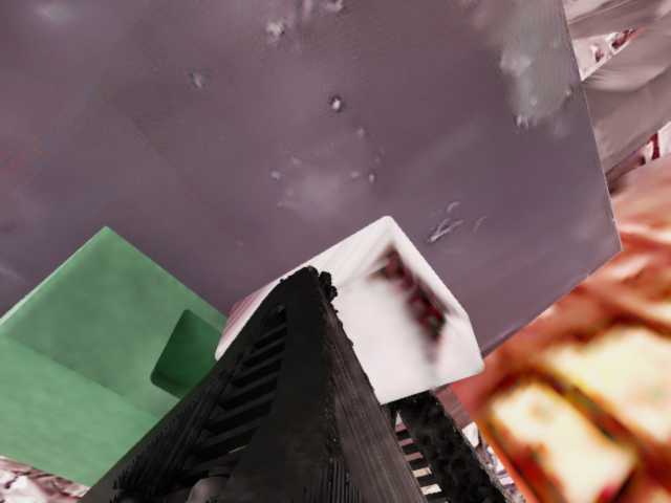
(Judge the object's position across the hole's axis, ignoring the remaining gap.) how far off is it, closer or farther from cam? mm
farther, 16.2 mm
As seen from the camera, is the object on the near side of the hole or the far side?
far
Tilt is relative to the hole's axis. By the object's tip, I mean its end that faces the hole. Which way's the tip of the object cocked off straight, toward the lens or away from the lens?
Away
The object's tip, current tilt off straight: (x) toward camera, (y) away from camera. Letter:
y
